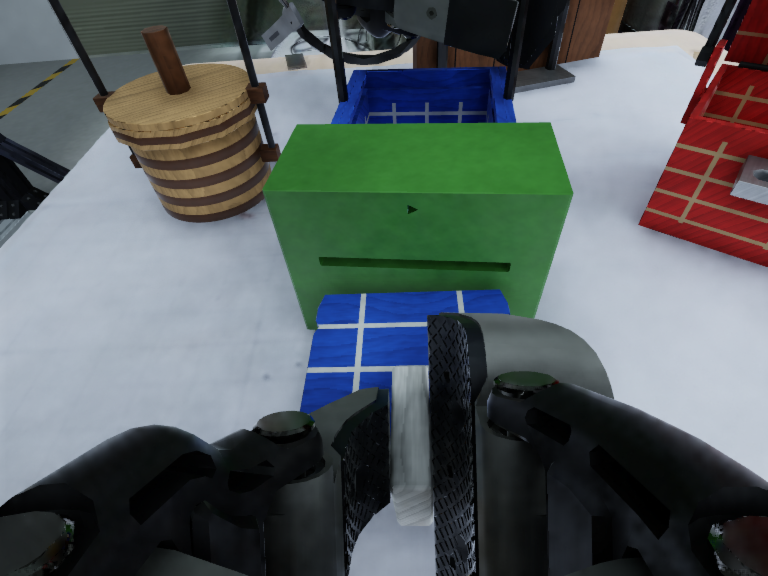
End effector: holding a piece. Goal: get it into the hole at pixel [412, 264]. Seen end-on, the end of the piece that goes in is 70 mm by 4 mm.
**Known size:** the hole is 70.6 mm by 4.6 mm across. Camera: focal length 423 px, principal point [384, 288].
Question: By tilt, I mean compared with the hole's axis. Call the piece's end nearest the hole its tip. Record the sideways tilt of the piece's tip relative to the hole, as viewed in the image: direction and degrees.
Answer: Left, 4.7°

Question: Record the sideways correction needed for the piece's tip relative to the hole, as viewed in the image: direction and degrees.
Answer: Right, 4.7°

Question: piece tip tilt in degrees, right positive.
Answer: -4.7

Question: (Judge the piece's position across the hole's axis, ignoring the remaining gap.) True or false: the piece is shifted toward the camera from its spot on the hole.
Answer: False

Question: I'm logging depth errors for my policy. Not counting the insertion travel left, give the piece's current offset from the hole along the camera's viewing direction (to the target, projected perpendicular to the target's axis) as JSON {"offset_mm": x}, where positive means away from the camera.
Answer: {"offset_mm": 11.4}

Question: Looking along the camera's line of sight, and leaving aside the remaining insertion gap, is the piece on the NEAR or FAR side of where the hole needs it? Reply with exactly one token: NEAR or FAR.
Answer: FAR
